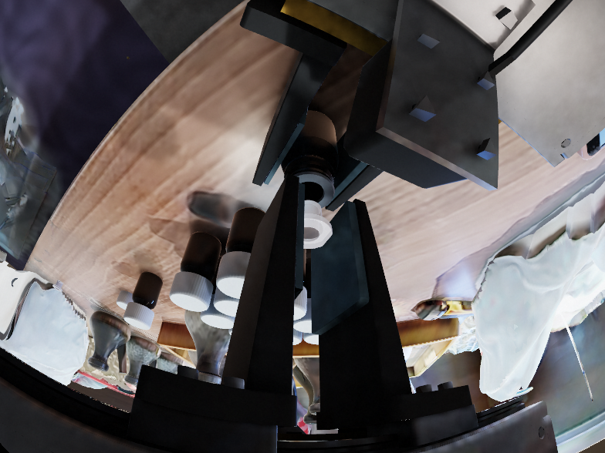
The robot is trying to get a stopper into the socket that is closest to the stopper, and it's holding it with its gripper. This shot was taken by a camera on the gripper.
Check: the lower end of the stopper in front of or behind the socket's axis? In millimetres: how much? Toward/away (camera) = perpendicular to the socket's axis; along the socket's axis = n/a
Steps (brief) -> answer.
Leading end at (308,209), socket at (309,193)
Gap along the axis ≈ 2.4 mm
Pushed straight in, it lands at (308,204)
Its miss has a component of 11.5 px away from the viewer
Scale that way ≈ 1.92 px/mm
Offset = 11.5 / 1.92 = 6.0 mm
Final answer: Behind, 6.0 mm
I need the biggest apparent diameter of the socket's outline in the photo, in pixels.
29 px
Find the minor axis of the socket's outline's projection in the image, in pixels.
22 px
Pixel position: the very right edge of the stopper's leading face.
(321,209)
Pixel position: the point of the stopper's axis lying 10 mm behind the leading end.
(307,229)
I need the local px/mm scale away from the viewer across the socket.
2.0
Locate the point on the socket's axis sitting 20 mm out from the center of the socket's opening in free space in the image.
(308,235)
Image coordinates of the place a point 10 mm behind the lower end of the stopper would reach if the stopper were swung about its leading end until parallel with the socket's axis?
(307,229)
